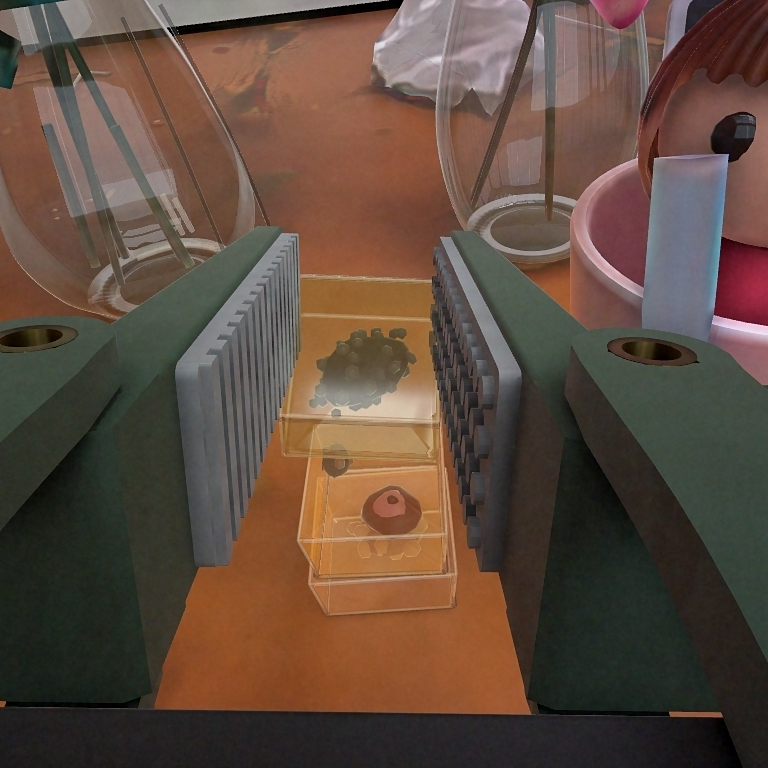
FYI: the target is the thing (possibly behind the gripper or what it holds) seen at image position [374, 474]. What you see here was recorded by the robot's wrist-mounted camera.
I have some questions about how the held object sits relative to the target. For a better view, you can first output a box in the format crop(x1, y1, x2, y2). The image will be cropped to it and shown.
crop(210, 240, 560, 590)
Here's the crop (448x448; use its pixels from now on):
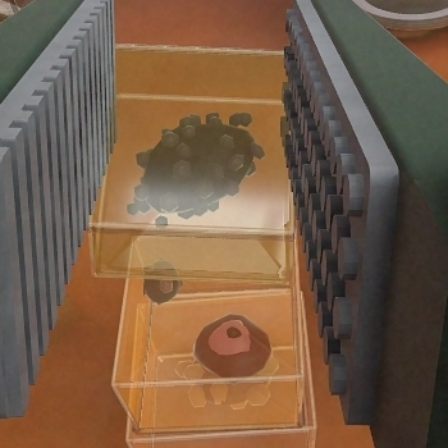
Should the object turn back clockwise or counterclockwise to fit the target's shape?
counterclockwise
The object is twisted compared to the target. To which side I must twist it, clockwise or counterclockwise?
Counterclockwise
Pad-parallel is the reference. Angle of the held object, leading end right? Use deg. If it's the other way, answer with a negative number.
0
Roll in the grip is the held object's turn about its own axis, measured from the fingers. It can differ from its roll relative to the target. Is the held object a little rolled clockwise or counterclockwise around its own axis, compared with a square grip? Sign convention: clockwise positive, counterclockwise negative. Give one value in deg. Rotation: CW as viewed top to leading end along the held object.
1
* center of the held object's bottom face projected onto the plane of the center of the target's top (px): (211, 268)
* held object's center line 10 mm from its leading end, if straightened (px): (188, 135)
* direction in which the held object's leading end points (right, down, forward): [-0.02, 0.46, 0.89]
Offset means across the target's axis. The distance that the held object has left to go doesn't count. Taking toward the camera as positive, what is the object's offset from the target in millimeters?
-6.7 mm
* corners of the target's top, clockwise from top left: (130, 234), (297, 224), (306, 378), (108, 387)
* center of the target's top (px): (210, 300)
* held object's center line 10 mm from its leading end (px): (196, 153)
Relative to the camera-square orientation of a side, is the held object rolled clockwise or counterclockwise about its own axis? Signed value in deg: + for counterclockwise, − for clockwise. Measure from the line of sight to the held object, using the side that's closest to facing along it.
-4
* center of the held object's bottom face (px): (197, 185)
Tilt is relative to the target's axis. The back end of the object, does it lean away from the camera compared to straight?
No
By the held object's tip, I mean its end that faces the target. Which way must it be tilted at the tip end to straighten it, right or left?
right
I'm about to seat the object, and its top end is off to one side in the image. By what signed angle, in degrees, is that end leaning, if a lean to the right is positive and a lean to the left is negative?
4°
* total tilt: 22°
